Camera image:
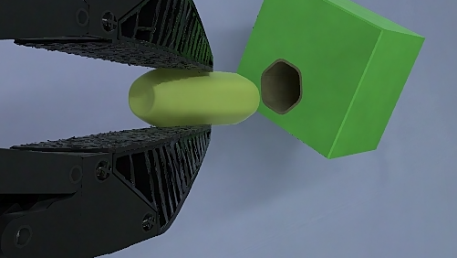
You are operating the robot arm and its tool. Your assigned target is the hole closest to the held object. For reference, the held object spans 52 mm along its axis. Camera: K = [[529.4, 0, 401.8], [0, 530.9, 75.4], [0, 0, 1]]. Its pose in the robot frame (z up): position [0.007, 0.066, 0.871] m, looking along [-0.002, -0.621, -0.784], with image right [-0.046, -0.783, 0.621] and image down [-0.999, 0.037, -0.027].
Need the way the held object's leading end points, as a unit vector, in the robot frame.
[-0.07, -0.88, -0.47]
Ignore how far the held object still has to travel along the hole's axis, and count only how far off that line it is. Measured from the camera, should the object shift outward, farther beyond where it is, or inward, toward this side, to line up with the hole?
Outward
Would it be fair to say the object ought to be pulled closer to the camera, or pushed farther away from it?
pushed
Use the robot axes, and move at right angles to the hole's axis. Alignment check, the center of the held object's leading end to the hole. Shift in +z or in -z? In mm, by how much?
-z, 2.7 mm
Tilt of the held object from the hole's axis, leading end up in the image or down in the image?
down
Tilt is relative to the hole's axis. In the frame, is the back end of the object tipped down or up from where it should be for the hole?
up
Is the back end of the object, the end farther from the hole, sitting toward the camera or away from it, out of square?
Toward the camera
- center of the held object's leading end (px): (247, 98)
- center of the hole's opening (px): (281, 86)
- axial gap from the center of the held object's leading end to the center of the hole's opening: 25.3 mm
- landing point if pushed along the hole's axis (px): (286, 97)
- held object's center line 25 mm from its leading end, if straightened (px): (200, 99)
